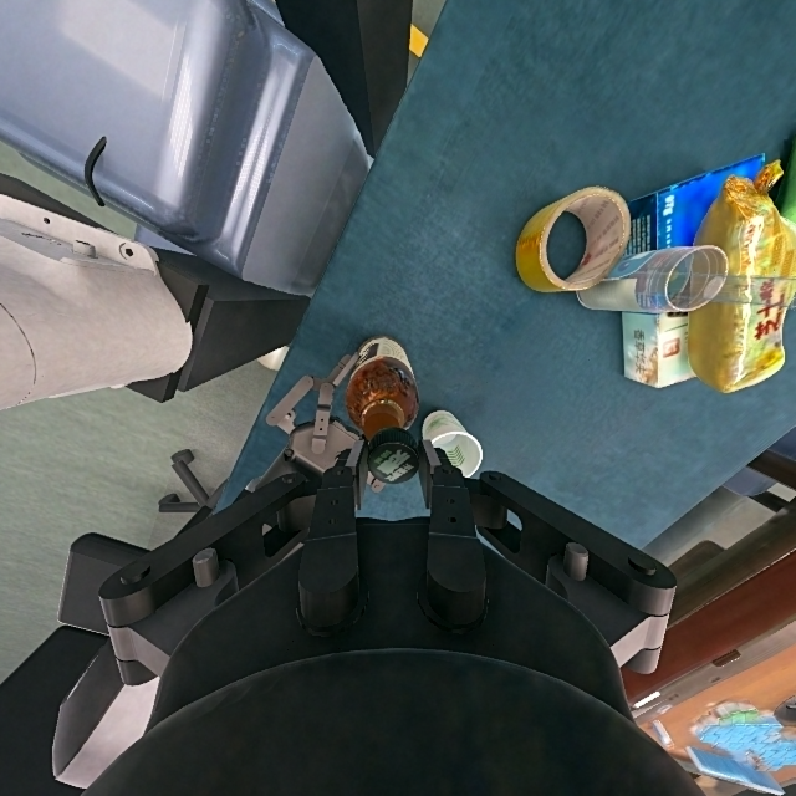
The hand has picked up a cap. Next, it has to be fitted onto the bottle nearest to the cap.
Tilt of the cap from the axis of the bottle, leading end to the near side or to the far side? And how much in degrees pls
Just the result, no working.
2° to the near side

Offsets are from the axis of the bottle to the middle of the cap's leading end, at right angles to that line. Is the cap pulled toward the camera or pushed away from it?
pushed

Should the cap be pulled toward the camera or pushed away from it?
pulled
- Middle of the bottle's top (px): [381, 429]
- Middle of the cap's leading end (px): [393, 448]
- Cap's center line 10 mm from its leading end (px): [393, 457]
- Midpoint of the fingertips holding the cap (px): [393, 459]
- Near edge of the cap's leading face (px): [394, 426]
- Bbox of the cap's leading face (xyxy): [368, 426, 417, 467]
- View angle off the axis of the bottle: 28°
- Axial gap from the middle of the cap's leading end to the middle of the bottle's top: 16 mm
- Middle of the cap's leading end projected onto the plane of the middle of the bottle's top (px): [392, 435]
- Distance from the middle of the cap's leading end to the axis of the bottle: 9 mm
